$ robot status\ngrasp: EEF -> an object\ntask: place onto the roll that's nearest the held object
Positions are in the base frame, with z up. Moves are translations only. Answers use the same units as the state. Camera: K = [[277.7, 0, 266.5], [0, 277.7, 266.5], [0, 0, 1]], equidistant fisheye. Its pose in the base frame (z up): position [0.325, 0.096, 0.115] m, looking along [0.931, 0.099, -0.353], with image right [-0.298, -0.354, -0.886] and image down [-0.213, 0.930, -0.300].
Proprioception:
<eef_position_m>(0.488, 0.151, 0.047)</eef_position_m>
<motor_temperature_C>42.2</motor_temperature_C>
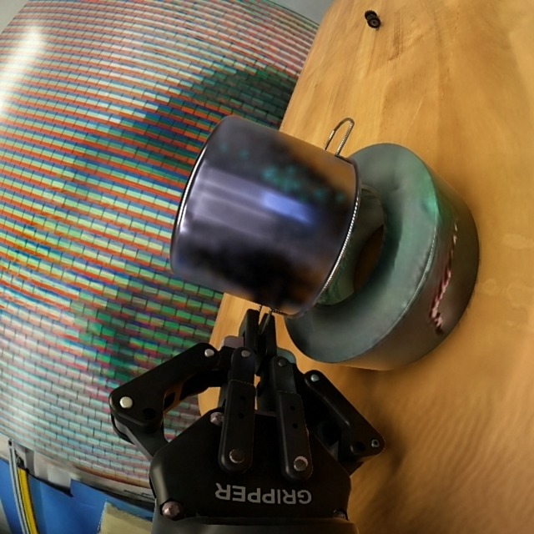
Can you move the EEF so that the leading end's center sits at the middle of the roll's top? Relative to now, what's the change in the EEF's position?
(0.006, -0.001, -0.019)
